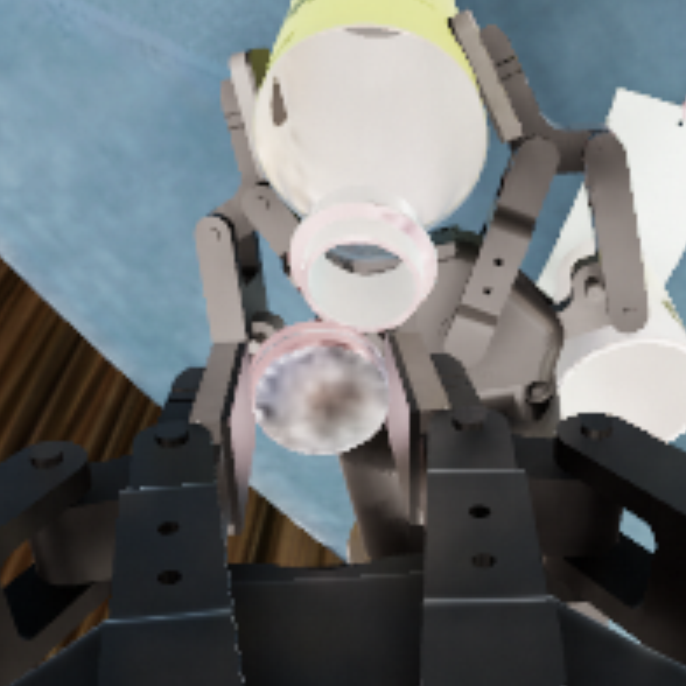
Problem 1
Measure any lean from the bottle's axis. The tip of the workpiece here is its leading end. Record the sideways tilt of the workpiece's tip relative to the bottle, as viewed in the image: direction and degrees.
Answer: Left, 8°
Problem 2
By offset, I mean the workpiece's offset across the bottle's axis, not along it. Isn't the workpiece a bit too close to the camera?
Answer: No
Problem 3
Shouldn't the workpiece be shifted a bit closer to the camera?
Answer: Yes
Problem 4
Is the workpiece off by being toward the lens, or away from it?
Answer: Away from the lens, 17.7 mm.
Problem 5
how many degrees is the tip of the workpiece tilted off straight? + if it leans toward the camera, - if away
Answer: -13°
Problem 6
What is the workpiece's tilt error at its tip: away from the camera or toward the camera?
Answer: The tip is off by 13° away from the camera.
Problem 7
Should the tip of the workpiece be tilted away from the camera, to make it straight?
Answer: No
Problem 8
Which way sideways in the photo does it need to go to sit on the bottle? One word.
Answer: right
